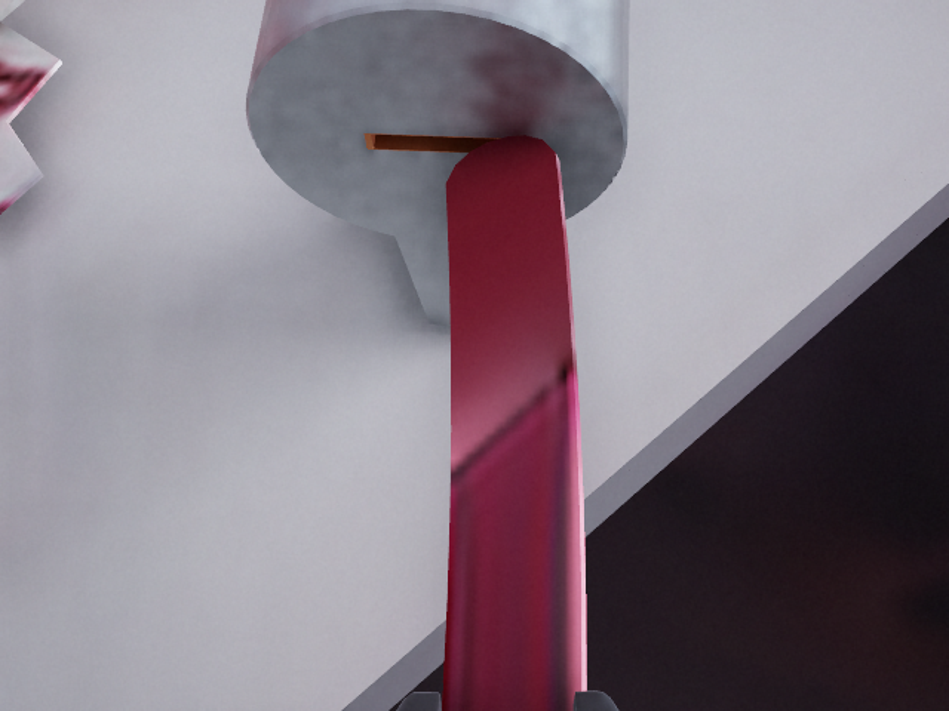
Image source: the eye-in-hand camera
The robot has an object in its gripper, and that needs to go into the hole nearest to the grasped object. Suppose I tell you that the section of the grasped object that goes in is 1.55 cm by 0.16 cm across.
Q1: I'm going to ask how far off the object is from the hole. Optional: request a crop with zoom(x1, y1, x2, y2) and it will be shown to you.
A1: zoom(280, 80, 750, 550)
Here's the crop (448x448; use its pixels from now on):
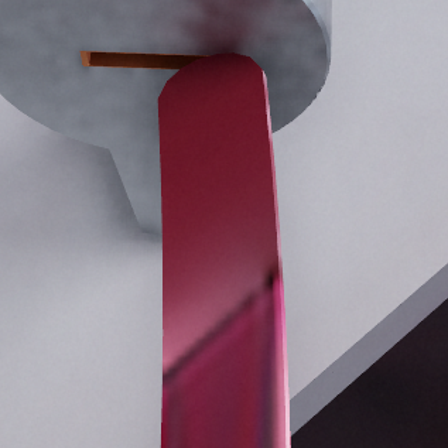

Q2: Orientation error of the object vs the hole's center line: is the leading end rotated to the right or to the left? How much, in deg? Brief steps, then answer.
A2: Leading end at [213, 58]
50 mm back along its center line: [213, 408]
If it were straight, that would be at [187, 407]
The difference has a component of 25.8 px to the right
At about 8.63 px/mm, that's 25.8 / 8.63 = 3.0 mm
Its back end leans asin(3.0 / 50) = 3° that way, so its leading end points to the left
=> 3° left

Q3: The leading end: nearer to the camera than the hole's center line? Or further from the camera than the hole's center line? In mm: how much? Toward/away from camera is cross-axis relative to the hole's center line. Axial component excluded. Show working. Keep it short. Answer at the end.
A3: Leading end at [213, 58], hole at [148, 60]
Gap along the axis ≈ 0.3 mm
Pushed straight in, it lands at [213, 56]
Its miss has a component of 10.5 px nearer to the camera
Scale that way ≈ 4.44 px/mm
Offset = 10.5 / 4.44 = 2.4 mm
=> 2.4 mm nearer

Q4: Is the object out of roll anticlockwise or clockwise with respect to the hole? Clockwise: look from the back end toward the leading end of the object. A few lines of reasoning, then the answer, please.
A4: Across its leading end, its midline runs from [179, 66] to [248, 50]
Matched to the hole, that would run from [176, 58] to [249, 57]
So it's rolled about 19° anticlockwise
=> anticlockwise

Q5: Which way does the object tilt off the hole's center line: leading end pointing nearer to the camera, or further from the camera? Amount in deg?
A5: 1° further

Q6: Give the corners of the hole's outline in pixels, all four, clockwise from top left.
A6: [86, 51], [209, 56], [210, 70], [89, 65]

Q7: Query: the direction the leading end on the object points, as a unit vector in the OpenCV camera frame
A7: [0.01, -0.90, 0.44]
